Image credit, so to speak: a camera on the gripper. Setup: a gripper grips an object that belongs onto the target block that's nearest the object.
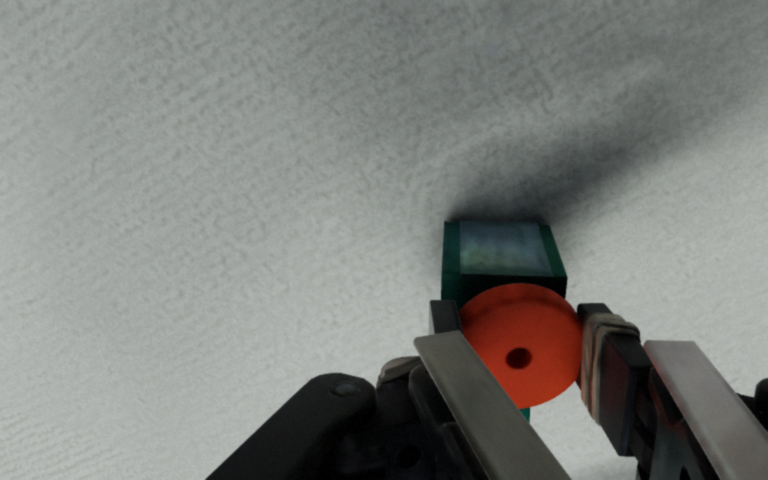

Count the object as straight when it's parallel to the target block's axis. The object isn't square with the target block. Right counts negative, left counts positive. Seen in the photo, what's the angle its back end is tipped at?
-6.2°
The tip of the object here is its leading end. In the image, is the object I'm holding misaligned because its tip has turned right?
No
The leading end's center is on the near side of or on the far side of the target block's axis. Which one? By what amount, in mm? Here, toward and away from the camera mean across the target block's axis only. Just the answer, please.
1.4 mm to the far side
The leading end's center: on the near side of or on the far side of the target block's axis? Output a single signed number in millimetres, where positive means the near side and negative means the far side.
-1.4
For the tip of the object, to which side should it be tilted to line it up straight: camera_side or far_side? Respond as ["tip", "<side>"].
["tip", "far_side"]
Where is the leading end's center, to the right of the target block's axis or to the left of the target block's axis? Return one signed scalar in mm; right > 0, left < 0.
2.0
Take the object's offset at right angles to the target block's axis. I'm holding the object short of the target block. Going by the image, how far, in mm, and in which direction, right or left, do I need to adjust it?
2.0 mm, left
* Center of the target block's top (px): (502, 315)
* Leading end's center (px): (512, 337)
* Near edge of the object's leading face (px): (505, 282)
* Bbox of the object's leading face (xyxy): [446, 280, 578, 389]
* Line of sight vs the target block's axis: 30.9°
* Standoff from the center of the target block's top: 10.1 mm
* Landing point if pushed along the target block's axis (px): (509, 318)
